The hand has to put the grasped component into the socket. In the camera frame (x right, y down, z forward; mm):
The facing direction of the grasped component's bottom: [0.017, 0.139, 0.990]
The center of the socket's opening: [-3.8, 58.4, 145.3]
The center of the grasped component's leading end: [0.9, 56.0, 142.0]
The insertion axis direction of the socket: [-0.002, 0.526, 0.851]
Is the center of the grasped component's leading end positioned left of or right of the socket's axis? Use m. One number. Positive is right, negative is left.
0.0047

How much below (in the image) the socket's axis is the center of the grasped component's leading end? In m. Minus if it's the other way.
-0.0003

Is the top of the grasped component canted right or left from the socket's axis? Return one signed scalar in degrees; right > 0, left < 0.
-1

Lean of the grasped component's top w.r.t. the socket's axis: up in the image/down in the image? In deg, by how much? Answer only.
24° down
